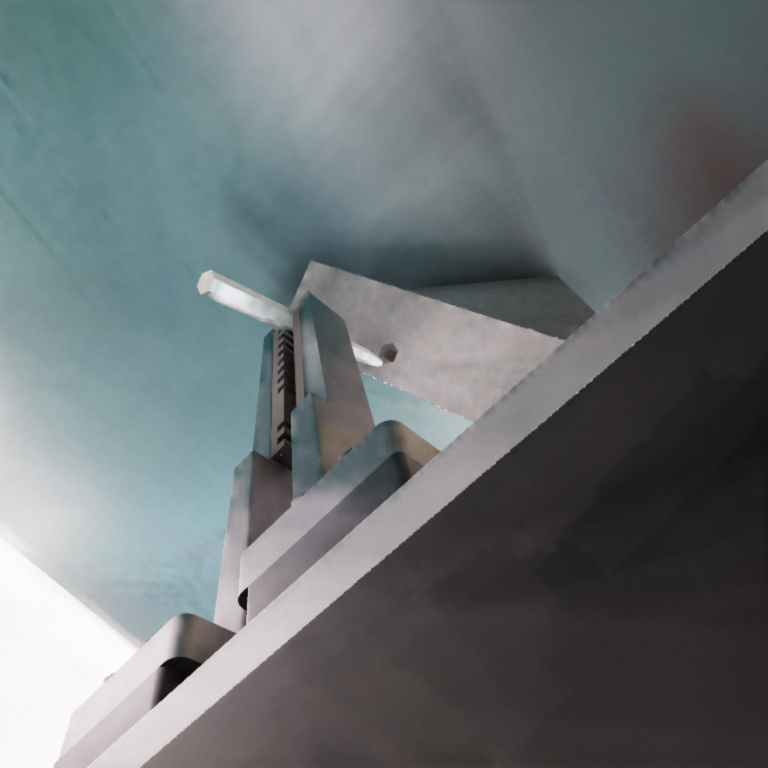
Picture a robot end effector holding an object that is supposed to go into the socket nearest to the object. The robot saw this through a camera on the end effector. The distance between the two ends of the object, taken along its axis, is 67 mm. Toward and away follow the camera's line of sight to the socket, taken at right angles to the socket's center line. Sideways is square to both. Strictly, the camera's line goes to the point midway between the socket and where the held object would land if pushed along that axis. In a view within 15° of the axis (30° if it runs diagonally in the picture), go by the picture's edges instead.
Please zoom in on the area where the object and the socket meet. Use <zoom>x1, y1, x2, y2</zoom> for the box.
<zoom>340, 320, 440, 420</zoom>
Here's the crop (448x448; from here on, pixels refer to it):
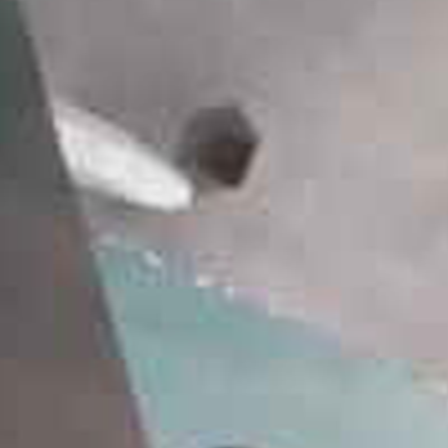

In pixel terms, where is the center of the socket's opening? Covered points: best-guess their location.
(216, 149)

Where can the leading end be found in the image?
(177, 192)

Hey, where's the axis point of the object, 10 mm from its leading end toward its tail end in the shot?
(90, 152)

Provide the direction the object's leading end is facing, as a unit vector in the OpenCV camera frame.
[0.56, 0.24, 0.79]

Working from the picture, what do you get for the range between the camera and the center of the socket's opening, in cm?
19.7 cm

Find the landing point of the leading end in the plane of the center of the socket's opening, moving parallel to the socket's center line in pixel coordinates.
(224, 215)

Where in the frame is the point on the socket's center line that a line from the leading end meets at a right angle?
(169, 125)

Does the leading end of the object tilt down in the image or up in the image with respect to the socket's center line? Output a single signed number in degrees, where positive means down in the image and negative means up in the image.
-0.4

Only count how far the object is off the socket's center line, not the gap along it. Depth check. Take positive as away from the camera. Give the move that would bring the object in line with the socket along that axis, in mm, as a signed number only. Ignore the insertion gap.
+3.3

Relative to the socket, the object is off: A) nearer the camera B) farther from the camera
A
